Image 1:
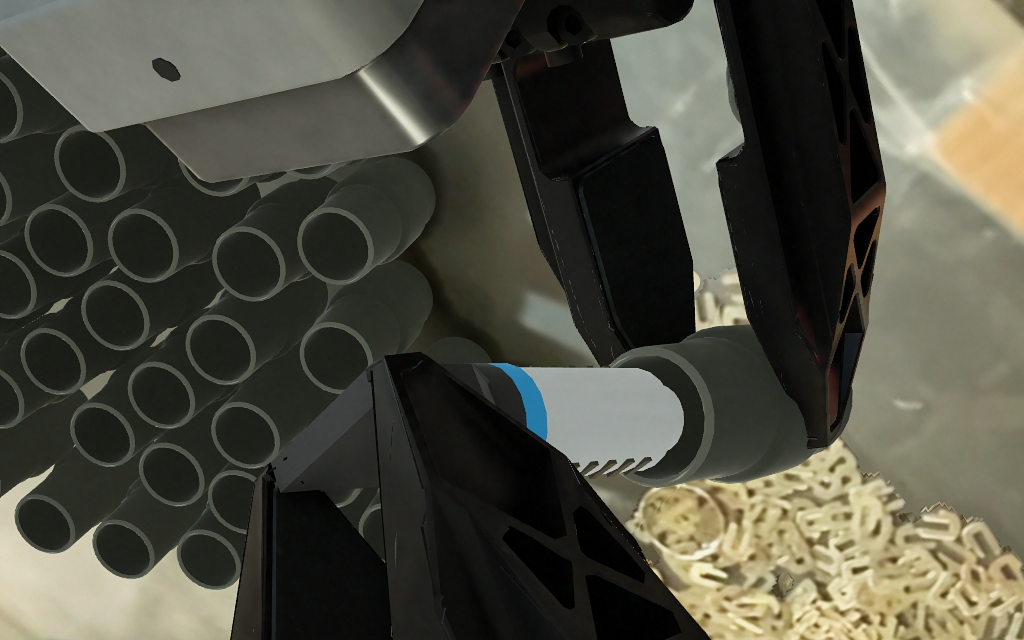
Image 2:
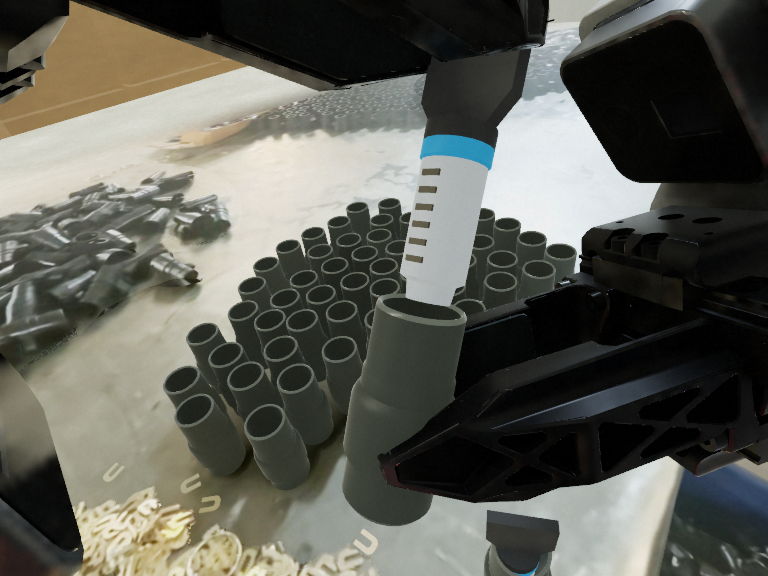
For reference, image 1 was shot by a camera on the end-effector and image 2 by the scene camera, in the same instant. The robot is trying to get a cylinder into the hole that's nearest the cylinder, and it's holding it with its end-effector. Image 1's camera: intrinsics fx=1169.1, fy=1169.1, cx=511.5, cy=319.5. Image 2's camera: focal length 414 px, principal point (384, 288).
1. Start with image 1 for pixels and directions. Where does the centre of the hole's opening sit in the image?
(648, 417)

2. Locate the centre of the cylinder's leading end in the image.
(656, 418)

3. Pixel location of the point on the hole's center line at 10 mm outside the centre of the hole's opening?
(610, 424)

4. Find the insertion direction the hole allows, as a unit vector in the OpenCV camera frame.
[0.62, -0.03, 0.78]

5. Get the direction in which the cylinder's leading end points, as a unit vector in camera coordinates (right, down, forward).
[0.72, 0.03, 0.69]

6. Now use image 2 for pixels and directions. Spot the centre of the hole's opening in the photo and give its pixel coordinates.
(421, 306)

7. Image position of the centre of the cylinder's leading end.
(427, 301)

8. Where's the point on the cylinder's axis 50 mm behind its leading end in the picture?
(473, 71)

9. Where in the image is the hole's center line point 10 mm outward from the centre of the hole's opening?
(429, 263)

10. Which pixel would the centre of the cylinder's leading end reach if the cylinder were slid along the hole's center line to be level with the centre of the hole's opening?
(426, 309)

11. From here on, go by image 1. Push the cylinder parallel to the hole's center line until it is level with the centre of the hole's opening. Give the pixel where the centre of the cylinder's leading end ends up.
(663, 417)

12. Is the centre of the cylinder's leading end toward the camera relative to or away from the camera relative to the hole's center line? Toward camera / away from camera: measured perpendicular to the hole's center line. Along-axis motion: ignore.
Toward

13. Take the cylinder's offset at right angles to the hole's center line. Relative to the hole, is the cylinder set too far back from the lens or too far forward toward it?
Too far forward toward the lens, 2.6 mm.

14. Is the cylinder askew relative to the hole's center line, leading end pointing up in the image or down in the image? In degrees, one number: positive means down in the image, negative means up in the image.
4.7

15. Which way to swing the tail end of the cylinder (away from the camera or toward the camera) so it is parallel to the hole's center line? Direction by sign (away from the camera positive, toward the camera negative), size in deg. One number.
-6.8
